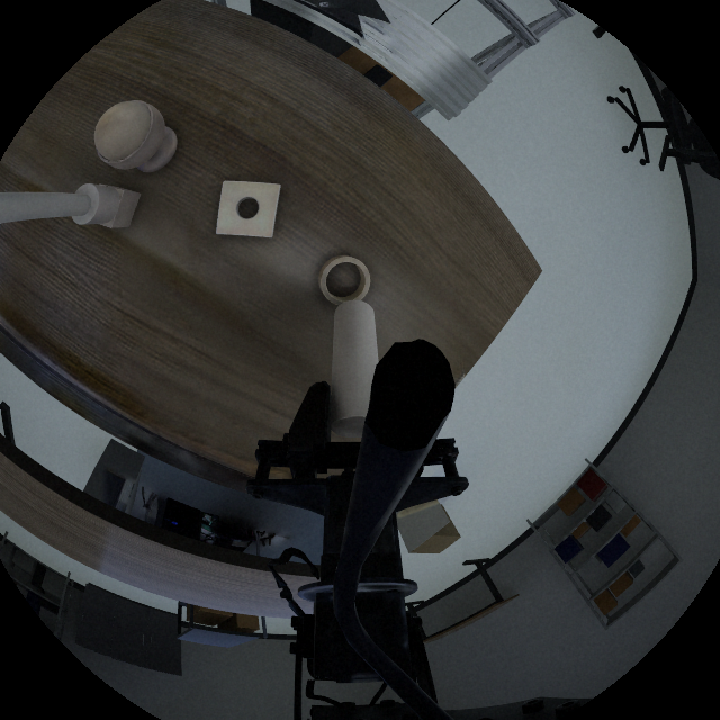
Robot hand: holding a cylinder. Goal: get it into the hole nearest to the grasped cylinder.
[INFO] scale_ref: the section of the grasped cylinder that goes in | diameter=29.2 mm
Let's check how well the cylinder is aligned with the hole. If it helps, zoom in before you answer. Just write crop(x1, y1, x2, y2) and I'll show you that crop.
crop(240, 210, 520, 490)
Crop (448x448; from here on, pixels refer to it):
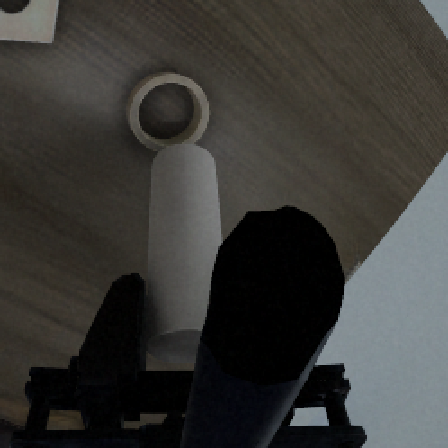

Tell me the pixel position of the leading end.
(183, 167)

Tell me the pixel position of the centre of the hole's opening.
(170, 114)

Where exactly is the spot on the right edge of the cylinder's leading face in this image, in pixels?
(215, 169)

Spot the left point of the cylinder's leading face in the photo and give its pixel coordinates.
(152, 165)

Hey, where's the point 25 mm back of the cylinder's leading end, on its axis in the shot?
(184, 207)

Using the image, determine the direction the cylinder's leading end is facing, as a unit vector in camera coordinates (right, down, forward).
[-0.02, -0.79, 0.62]

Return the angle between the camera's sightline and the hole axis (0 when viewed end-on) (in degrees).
16

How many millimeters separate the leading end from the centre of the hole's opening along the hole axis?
Can't tell exactly at this size: roughly 18 to 42 mm. A closer look would settle it.

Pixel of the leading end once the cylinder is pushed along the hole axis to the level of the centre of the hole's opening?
(171, 152)

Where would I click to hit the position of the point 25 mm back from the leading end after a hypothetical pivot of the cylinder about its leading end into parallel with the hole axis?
(197, 184)

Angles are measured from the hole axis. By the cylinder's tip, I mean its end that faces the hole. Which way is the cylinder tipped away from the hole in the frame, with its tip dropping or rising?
rising

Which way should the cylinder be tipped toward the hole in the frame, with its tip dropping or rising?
dropping

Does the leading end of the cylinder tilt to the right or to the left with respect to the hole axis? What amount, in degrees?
12 degrees right

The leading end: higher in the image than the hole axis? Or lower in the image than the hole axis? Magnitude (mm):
20.0 mm lower

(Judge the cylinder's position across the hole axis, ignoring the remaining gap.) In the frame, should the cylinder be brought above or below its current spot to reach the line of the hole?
Above
